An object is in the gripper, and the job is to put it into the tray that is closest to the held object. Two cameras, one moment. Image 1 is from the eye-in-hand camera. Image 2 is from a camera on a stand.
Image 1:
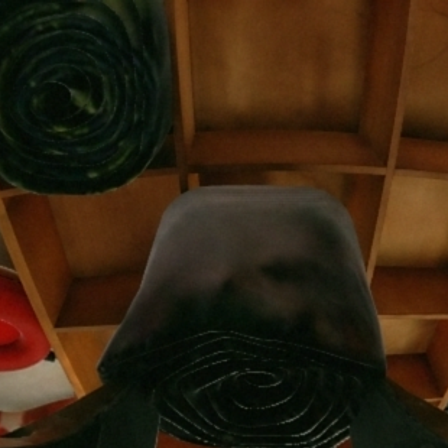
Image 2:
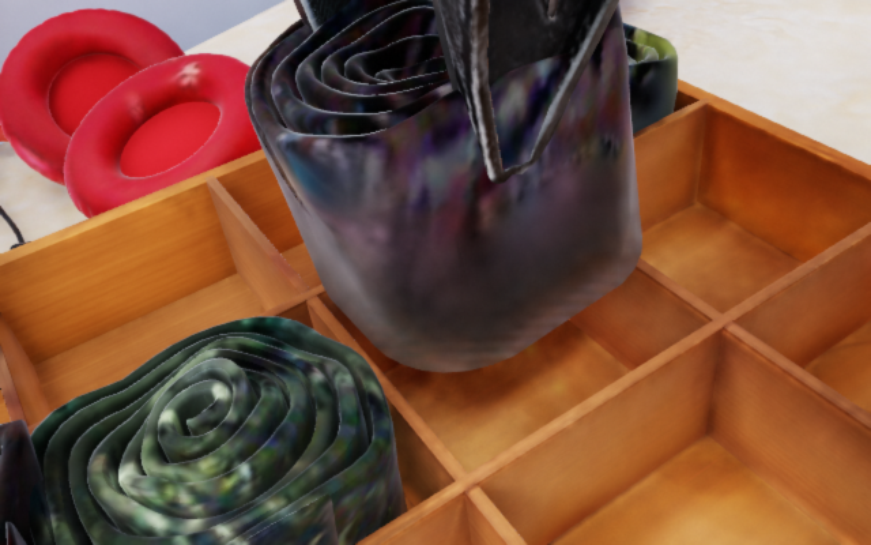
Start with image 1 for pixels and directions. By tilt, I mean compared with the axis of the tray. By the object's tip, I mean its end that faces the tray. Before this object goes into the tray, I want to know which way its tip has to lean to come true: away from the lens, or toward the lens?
Away from the lens
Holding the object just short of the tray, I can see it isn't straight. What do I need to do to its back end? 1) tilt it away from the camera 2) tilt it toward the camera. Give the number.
2
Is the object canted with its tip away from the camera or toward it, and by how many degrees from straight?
Tip toward the camera, 5°
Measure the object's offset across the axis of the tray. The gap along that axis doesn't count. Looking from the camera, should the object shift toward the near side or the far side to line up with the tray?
Far side
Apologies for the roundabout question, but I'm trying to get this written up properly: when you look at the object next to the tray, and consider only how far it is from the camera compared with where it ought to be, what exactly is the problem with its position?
It's too close to the camera
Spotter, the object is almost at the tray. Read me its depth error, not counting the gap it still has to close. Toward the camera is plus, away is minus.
+3.0 mm
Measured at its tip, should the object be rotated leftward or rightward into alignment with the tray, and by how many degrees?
Leftward, 5°
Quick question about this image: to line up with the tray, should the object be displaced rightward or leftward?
It should be displaced rightward.
